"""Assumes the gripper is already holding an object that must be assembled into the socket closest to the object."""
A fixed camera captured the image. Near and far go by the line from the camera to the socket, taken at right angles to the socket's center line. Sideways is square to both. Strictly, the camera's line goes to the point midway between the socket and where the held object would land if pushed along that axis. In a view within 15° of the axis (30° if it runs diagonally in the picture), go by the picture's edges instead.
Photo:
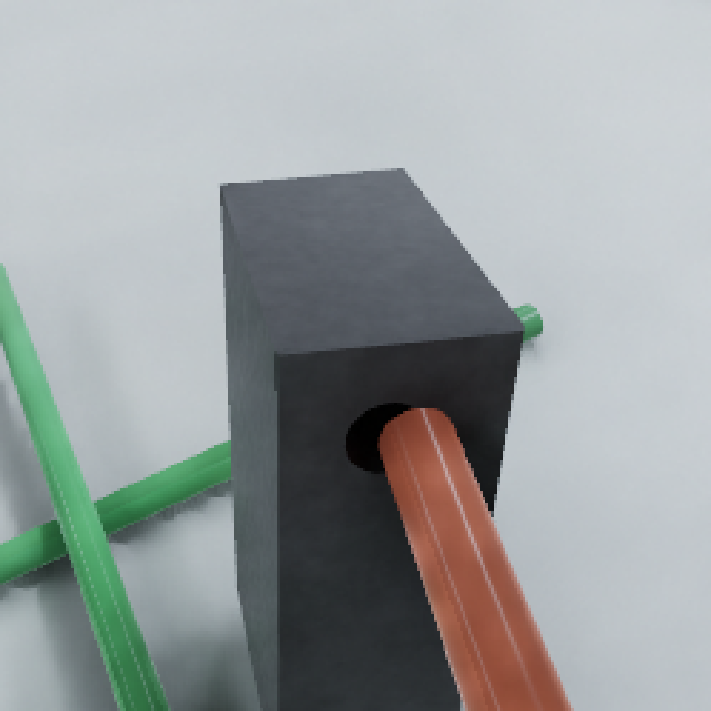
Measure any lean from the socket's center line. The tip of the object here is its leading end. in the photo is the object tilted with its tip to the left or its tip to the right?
right
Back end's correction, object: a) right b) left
a
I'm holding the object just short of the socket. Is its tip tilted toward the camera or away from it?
Toward the camera.
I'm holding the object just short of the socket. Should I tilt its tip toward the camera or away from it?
Away from the camera.
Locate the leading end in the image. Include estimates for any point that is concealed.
[415, 438]
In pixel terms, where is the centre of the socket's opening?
[386, 439]
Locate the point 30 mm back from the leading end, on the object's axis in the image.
[512, 690]
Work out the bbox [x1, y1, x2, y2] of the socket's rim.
[345, 402, 428, 473]
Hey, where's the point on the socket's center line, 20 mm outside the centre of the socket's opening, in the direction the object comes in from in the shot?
[447, 573]
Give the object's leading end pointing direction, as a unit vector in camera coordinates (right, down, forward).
[-0.11, -0.69, 0.71]
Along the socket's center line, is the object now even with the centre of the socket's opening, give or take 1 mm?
Yes
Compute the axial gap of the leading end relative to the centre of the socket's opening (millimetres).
0.8 mm
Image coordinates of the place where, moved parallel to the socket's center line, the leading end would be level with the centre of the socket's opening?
[413, 434]
